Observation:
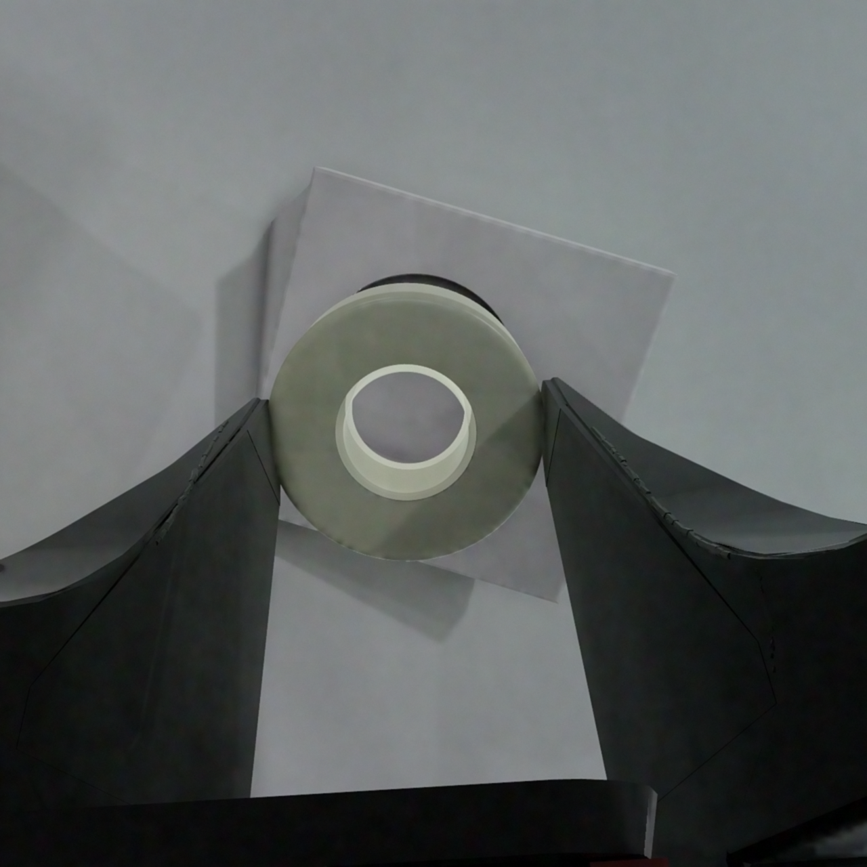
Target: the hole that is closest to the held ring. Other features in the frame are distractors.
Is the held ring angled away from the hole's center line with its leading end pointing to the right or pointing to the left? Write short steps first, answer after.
Leading end at [408, 409]
10 mm back along its center line: [407, 422]
If it were straight, that would be at [401, 422]
The difference has a component of 5.4 px to the right
At about 5.59 px/mm, that's 5.4 / 5.59 = 1.0 mm
Its rear end leans asin(1.0 / 10) = 6° that way, so its leading end points to the left
So: Left
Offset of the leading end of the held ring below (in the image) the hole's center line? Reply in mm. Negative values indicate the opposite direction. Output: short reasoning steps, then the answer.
Leading end at [408, 409], hole at [415, 376]
Gap along the axis ≈ 53.0 mm
Pushed straight in, it lands at [434, 356]
Its miss has a component of 20.4 px toward the top of the picture
Scale that way ≈ 3.96 px/mm
Offset = 20.4 / 3.96 = 5.2 mm
So: -5.2
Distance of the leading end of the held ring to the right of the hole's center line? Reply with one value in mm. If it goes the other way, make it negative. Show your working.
Leading end at [408, 409], hole at [415, 376]
Gap along the axis ≈ 53.0 mm
Pushed straight in, it lands at [434, 356]
Its miss has a component of 18.6 px to the right
Scale that way ≈ 4.0 px/mm
Offset = 18.6 / 4.0 = 4.6 mm
So: 4.6
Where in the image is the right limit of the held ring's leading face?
[533, 409]
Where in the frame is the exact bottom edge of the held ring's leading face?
[409, 526]
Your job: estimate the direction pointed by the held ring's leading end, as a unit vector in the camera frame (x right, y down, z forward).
[0.00, -0.26, 0.97]
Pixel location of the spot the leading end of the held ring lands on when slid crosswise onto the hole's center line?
[384, 434]
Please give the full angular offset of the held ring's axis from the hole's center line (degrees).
6°
